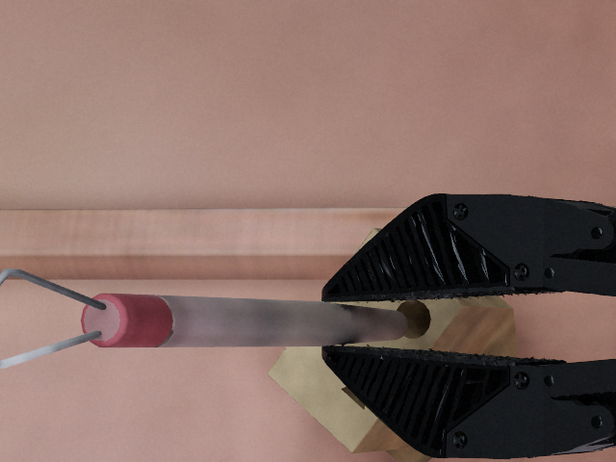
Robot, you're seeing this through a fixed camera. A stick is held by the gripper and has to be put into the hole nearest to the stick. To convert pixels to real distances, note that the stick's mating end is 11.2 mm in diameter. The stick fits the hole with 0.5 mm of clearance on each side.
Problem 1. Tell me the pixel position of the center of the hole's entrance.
[412, 319]
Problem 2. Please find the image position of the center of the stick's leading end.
[399, 325]
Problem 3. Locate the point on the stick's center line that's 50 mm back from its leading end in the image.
[327, 324]
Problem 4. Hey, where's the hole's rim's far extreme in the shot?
[394, 318]
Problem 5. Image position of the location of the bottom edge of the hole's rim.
[411, 339]
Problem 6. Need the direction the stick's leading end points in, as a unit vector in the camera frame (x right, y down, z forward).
[0.43, 0.05, 0.90]
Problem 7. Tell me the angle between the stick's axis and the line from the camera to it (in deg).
23°
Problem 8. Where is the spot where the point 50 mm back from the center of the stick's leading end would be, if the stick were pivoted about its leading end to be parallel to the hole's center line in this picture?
[326, 323]
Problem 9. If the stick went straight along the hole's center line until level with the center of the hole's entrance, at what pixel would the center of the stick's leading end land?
[417, 325]
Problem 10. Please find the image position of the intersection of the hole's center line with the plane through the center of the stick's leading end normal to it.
[394, 318]
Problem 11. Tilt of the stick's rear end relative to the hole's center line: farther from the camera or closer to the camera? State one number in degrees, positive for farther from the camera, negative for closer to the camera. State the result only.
0
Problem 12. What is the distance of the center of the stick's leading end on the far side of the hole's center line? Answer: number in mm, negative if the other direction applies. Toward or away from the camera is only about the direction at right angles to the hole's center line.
-1.7
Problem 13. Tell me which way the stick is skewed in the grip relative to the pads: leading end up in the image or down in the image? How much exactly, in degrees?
0°
